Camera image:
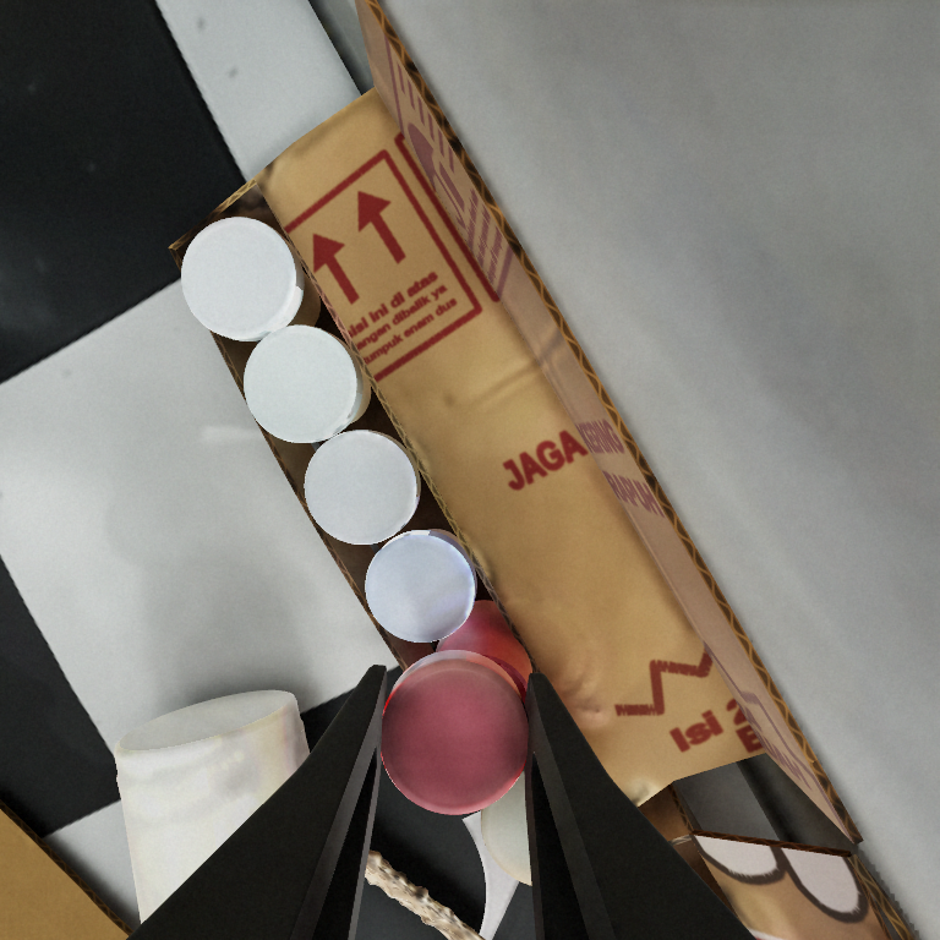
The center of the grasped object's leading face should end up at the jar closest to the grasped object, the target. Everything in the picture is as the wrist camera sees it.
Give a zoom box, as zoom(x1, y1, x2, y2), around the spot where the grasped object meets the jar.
zoom(360, 590, 660, 890)
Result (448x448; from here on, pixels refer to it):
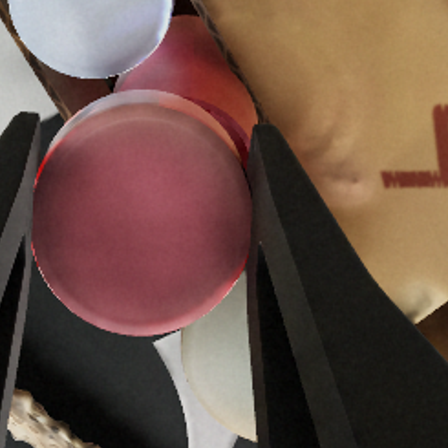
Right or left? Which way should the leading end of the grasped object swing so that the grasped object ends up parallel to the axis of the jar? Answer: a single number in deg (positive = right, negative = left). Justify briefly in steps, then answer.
Leading end at [142, 197]
10 mm back along its center line: [141, 222]
If it were straight, that would be at [136, 234]
The difference has a component of 4.3 px right
At about 7.58 px/mm, that's 4.3 / 7.58 = 0.6 mm
Its rear end leans asin(0.6 / 10) = 3° that way, so its leading end points left
Answer: 3
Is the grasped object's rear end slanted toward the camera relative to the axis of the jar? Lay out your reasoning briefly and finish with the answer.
If it were straight, the grasped object would be seen about 27° from end-on
It's seen about 18° from end-on
Its rear end leans 27 - 18 = 9° toward the camera, so its leading end points away from the camera
Answer: Yes
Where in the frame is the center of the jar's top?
[177, 177]
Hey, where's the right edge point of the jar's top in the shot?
[260, 189]
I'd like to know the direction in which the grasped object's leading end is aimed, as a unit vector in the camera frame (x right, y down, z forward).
[-0.02, 0.09, 1.00]
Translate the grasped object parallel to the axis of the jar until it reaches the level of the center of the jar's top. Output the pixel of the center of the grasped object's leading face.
[145, 175]
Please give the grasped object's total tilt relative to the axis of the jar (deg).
10°
